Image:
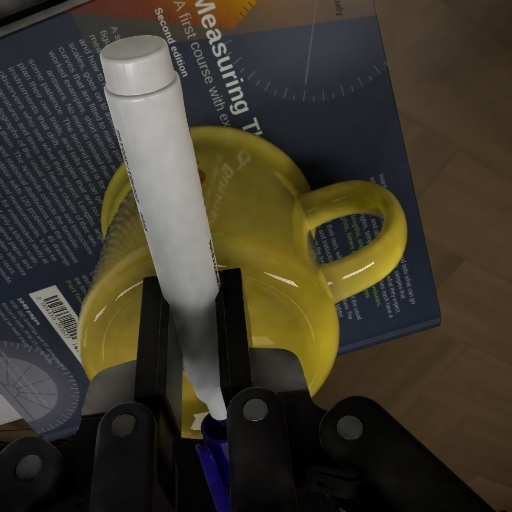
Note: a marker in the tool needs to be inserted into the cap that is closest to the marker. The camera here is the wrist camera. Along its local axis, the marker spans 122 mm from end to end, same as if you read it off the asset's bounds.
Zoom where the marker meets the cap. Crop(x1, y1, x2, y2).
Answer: crop(140, 352, 300, 512)
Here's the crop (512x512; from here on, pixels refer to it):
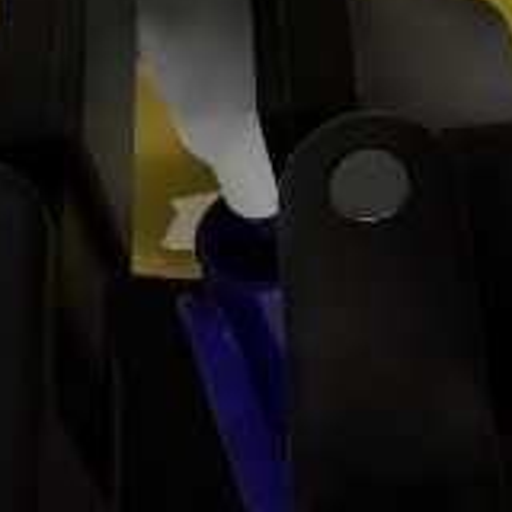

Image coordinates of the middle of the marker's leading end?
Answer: [270, 230]

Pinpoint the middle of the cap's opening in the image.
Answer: [266, 230]

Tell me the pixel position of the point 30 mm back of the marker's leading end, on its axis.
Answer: [224, 39]

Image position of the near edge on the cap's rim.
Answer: [278, 278]

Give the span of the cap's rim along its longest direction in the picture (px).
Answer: 126 px

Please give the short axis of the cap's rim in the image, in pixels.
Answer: 96 px

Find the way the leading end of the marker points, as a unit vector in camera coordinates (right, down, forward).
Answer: [0.10, 0.76, 0.64]

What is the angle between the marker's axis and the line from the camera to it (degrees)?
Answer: 35 degrees

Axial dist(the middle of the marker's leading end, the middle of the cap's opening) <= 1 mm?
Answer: No

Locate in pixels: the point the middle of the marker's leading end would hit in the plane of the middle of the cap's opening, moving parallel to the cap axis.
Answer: [283, 280]

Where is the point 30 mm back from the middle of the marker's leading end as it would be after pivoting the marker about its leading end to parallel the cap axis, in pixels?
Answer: [216, 9]

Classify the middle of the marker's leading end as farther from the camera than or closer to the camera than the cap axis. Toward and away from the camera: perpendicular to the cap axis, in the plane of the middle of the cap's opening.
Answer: Closer

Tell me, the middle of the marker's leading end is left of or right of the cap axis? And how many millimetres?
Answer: Right, 0.4 mm

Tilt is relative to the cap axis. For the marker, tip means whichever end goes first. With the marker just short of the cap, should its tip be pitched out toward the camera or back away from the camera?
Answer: Out toward the camera

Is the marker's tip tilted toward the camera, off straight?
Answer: No.
